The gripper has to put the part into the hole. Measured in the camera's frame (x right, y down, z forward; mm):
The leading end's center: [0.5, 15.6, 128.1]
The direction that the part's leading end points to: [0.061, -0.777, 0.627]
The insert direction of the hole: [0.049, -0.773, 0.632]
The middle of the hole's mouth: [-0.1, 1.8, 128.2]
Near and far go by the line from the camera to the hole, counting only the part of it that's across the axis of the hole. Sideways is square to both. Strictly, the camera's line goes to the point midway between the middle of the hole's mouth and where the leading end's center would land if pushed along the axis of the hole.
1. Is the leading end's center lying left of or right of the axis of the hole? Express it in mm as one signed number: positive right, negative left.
1.4
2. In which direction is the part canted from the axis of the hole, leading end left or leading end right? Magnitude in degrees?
Right, 1 degree
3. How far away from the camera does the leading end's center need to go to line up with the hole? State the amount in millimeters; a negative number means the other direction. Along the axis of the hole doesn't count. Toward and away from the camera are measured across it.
-8.6
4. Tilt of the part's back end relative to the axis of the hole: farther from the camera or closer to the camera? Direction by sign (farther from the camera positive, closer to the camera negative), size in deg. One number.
0
